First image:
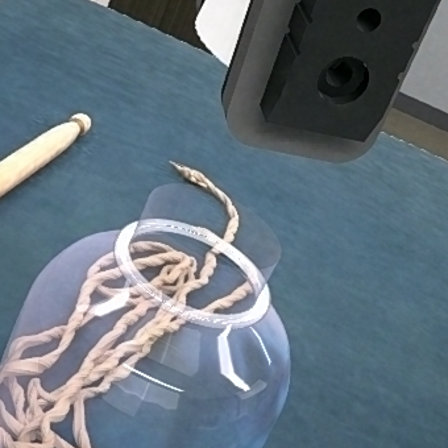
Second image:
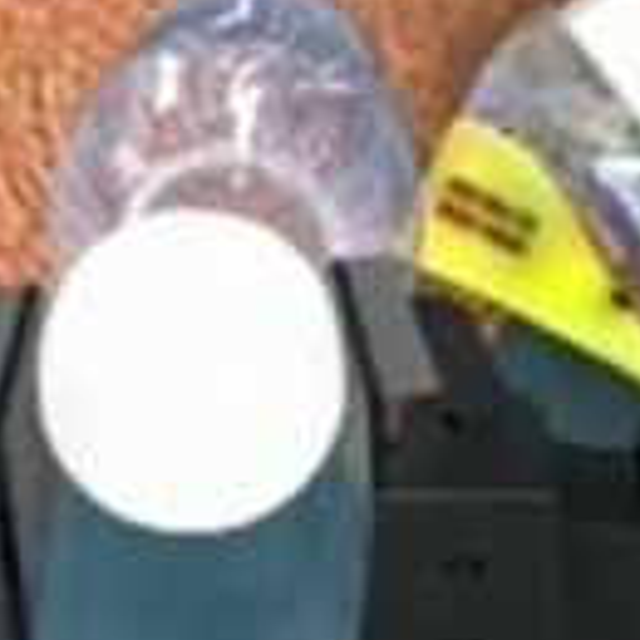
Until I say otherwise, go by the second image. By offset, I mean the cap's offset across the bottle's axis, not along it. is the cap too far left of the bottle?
yes

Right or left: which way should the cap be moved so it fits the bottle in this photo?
right

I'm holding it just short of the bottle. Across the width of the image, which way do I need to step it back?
To the right.

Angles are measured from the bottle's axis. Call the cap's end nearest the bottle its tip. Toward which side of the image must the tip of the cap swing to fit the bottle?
Right

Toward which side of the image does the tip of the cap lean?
Left

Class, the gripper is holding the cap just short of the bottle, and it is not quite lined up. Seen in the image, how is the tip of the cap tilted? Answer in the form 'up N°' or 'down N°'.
down 2°

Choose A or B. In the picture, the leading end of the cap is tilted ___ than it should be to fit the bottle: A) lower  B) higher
A

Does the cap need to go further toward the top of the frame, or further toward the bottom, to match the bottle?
Further toward the top
